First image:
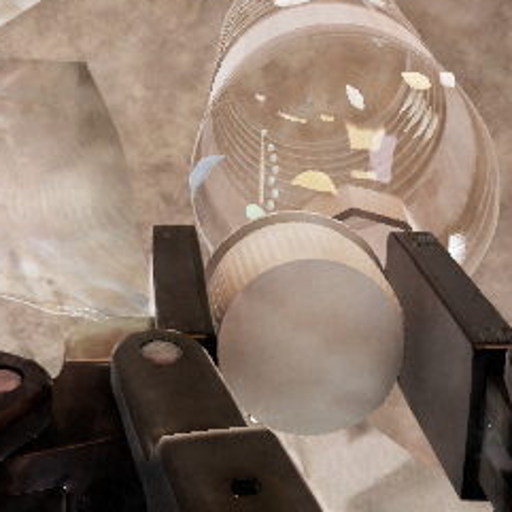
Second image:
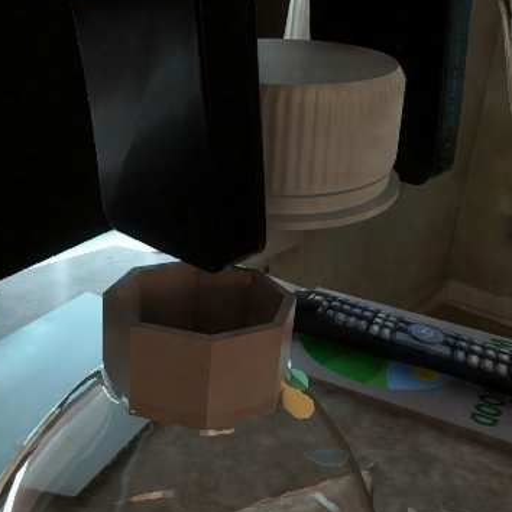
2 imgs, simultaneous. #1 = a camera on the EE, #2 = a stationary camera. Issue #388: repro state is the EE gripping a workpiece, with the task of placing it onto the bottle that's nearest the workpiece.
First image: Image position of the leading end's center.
(291, 303)
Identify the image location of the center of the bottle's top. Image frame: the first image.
(361, 276)
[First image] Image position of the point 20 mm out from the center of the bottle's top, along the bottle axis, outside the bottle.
(373, 332)
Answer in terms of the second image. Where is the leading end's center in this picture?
(280, 180)
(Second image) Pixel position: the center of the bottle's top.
(202, 294)
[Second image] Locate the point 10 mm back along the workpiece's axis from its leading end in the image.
(283, 104)
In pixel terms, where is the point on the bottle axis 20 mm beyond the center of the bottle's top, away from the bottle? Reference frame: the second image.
(212, 136)
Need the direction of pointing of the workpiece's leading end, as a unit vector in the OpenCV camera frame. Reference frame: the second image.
[-0.02, 0.87, 0.49]
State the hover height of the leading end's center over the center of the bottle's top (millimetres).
13.6
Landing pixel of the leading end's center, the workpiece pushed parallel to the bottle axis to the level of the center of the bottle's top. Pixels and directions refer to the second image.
(270, 275)
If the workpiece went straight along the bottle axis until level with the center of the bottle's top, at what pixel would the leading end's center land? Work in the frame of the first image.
(290, 268)
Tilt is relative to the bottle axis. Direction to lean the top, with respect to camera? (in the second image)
Away from the camera.
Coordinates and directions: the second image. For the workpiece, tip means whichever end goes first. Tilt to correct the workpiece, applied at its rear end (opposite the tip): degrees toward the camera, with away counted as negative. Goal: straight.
-8°
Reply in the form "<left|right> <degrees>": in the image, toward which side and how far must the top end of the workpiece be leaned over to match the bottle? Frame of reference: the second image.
right 4
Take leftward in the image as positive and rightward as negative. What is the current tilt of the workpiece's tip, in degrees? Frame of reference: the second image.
-4°
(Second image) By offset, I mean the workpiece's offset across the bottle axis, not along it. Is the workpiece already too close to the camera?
No
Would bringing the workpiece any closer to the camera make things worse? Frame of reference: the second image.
No
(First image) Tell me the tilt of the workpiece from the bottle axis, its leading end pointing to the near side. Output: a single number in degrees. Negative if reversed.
-1
